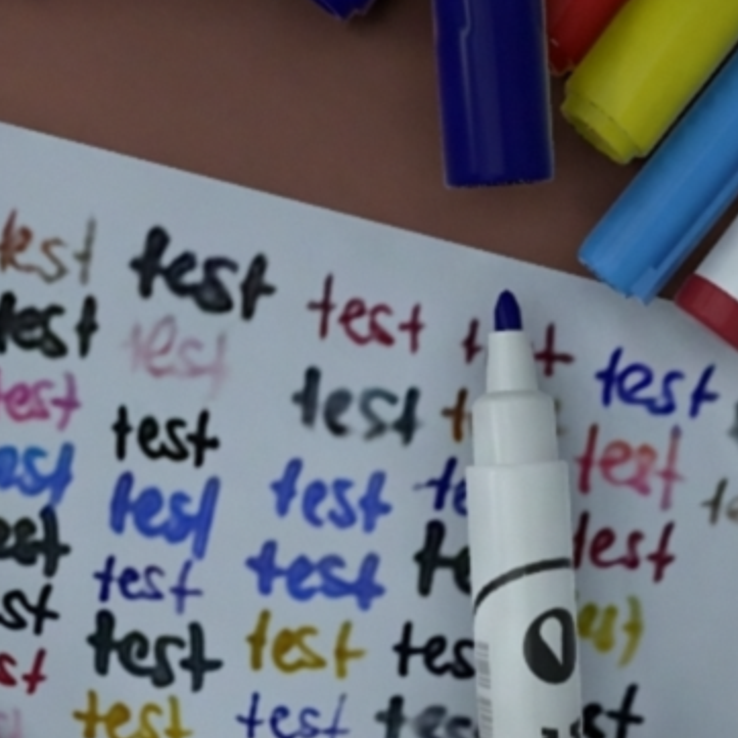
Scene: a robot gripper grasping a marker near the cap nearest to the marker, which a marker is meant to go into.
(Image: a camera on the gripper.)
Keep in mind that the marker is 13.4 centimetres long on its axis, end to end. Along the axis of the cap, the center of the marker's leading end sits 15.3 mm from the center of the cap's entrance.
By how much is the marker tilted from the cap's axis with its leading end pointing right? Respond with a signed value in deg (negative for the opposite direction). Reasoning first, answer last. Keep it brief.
Leading end at (506, 288)
50 mm back along its center line: (524, 612)
If it were straight, that would be at (525, 593)
The difference has a component of 2.3 px left
At about 6.22 px/mm, that's 2.3 / 6.22 = 0.4 mm
Its rear end leans asin(0.4 / 50) = 0° that way
Answer: 0
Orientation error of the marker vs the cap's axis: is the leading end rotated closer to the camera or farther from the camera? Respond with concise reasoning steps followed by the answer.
If it were straight, the marker would be seen about 94° from end-on
It's seen about 80° from end-on
Its rear end leans 94 - 80 = 14° closer to the camera, so its leading end points farther from the camera
Answer: farther
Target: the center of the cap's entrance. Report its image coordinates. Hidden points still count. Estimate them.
(499, 184)
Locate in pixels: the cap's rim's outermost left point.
(453, 187)
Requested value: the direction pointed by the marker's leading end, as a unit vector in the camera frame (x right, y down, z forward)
[-0.06, -1.00, -0.03]
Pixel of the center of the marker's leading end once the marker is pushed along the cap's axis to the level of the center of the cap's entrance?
(499, 184)
